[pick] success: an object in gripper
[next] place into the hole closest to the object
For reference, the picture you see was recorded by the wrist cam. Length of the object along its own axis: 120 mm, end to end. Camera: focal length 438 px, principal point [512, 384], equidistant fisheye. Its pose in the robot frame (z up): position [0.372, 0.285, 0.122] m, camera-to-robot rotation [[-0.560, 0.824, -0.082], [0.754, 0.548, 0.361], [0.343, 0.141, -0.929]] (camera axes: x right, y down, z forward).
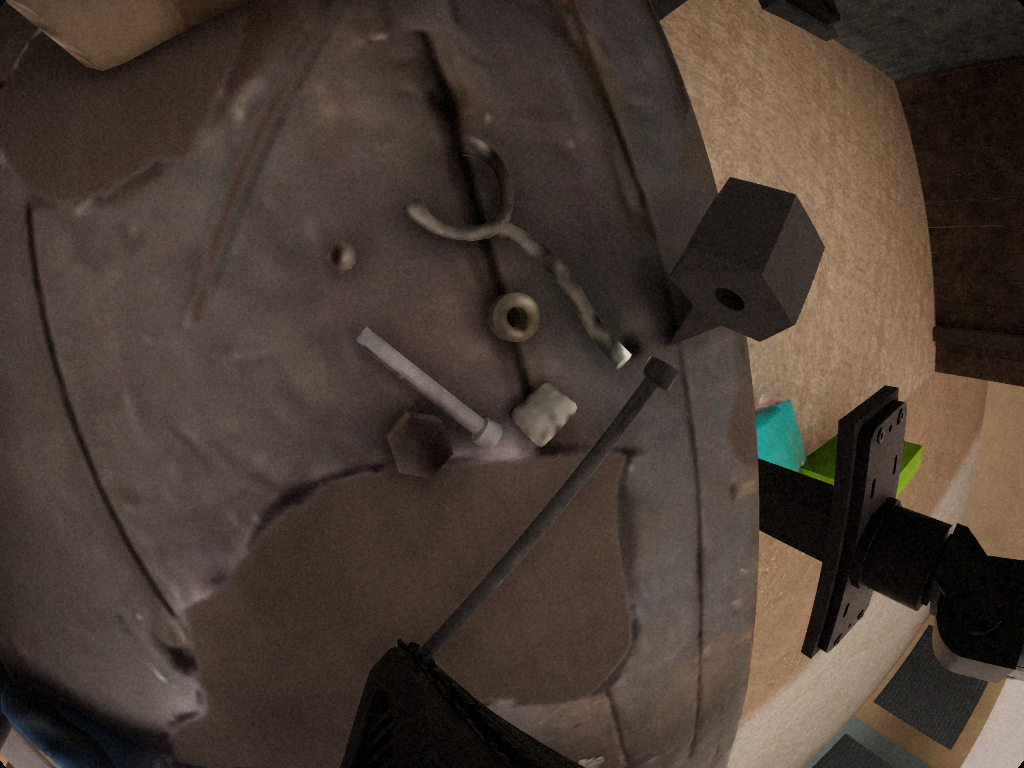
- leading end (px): [665, 364]
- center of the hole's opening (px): [729, 299]
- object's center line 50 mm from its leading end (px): [531, 540]
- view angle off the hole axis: 61°
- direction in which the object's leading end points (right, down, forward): [0.60, -0.80, -0.03]
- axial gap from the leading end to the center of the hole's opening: 23.4 mm
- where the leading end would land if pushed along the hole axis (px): [709, 285]
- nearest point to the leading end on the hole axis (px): [686, 378]
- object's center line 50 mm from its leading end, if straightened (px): [541, 553]
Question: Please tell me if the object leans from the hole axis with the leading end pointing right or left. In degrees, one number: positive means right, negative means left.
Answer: 4
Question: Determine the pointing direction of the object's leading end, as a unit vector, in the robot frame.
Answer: [-0.99, 0.00, 0.12]
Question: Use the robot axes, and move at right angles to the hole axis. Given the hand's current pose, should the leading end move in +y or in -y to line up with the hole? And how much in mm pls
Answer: +y, 5.3 mm
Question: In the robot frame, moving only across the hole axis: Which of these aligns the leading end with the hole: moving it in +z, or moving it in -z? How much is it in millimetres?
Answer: +z, 2.8 mm
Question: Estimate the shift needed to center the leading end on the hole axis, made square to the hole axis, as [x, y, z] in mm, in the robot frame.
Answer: [0.0, 5.3, 2.8]
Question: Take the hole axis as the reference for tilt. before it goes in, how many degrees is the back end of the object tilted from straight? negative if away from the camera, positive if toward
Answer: -5°
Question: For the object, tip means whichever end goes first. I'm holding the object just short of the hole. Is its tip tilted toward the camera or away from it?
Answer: Toward the camera.
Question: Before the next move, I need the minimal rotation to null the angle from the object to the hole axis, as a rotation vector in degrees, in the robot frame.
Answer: [0, -7, 0]
